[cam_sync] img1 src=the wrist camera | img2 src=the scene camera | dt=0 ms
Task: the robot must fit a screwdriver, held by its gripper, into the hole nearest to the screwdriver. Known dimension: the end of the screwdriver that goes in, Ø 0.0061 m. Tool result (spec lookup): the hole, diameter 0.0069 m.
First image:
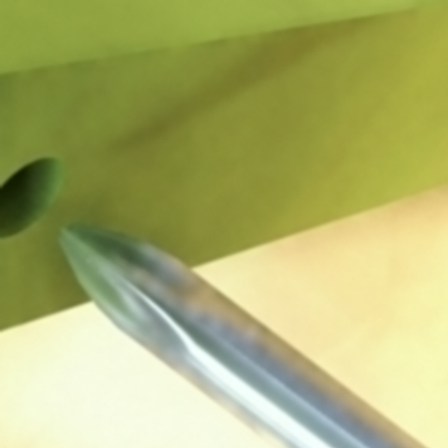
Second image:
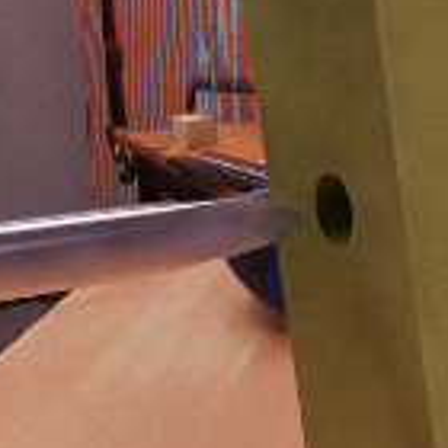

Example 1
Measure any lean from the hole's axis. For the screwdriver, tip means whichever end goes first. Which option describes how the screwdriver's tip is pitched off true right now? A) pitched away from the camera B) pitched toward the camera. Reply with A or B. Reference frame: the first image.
A

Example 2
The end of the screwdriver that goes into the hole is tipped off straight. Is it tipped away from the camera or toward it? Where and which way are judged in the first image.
away

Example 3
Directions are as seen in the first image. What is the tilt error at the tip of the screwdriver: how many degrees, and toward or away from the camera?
3° away from the camera

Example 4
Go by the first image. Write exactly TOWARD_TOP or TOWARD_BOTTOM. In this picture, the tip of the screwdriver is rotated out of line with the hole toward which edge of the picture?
TOWARD_BOTTOM

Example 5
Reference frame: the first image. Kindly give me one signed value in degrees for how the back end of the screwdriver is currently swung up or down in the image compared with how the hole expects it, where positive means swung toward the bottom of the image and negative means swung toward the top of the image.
-2°
